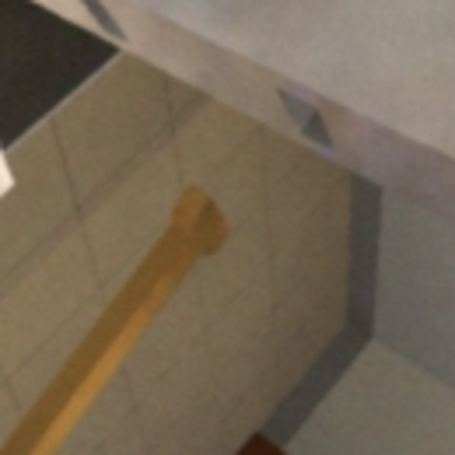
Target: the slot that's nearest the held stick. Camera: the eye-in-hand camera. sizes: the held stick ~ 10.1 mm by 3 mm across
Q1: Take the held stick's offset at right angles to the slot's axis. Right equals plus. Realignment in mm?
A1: 3.2 mm

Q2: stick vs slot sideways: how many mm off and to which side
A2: 3.2 mm, left

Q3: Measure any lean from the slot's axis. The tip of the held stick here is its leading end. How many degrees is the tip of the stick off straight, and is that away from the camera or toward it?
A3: 3.8°, away from the camera

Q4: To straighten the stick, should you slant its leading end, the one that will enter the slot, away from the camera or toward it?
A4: toward
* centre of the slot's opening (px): (307, 120)
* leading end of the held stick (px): (212, 208)
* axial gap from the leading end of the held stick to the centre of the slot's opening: 0.0154 m
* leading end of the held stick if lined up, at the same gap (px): (234, 225)
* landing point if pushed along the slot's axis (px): (285, 104)
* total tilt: 4.0°
